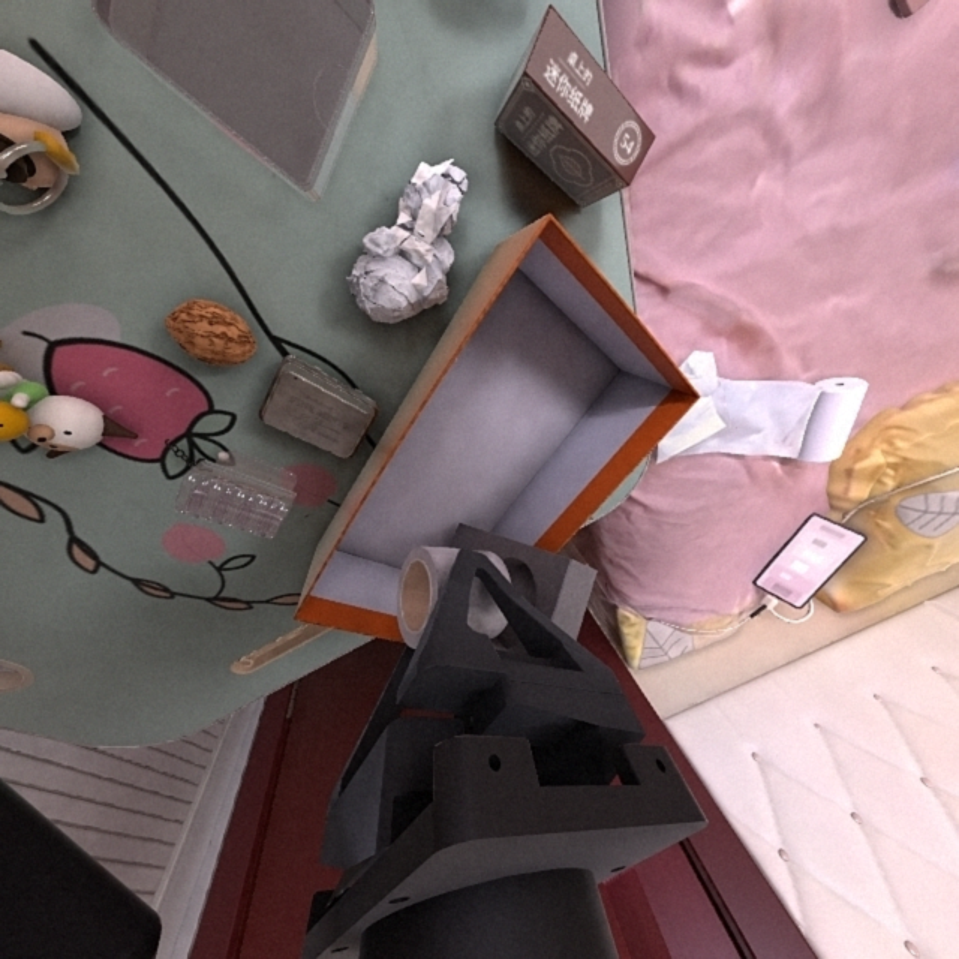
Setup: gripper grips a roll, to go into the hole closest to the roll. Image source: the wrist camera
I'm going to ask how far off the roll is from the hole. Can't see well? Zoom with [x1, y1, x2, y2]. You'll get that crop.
[430, 470, 660, 700]
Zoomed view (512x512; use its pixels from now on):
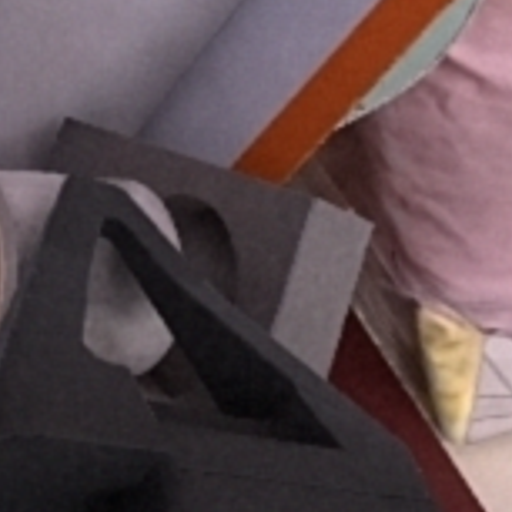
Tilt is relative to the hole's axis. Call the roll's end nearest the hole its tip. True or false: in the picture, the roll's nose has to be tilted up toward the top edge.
False
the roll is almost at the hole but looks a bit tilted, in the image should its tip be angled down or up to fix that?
its tip should be angled down.
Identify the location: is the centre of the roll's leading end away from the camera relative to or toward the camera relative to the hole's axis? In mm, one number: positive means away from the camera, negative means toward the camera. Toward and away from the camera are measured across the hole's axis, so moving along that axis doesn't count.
-3.1
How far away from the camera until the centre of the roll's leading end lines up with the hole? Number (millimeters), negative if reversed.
3.1
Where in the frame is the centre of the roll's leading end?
(124, 273)
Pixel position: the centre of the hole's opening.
(164, 290)
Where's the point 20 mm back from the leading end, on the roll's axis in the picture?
(56, 275)
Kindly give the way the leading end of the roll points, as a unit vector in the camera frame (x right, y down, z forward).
[0.80, 0.19, 0.56]
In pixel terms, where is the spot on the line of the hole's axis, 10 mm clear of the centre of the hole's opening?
(136, 281)
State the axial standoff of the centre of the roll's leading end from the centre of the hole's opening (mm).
16.8
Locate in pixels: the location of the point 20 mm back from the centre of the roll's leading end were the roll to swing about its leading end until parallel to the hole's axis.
(59, 253)
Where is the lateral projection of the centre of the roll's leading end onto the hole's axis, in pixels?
(115, 275)
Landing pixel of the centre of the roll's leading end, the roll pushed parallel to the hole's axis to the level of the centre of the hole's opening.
(173, 288)
